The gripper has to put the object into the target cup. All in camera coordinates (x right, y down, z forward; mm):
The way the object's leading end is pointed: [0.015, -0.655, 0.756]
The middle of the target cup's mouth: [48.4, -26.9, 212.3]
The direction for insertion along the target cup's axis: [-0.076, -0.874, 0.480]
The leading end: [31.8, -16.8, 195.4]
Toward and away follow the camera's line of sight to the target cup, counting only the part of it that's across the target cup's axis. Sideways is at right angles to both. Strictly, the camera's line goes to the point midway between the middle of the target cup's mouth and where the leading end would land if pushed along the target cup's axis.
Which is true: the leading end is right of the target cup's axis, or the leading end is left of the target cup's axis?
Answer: Left
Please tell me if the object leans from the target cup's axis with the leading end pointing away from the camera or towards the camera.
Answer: Away
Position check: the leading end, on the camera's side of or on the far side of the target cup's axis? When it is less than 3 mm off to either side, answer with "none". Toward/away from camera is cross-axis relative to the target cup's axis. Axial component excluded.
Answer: Camera's side
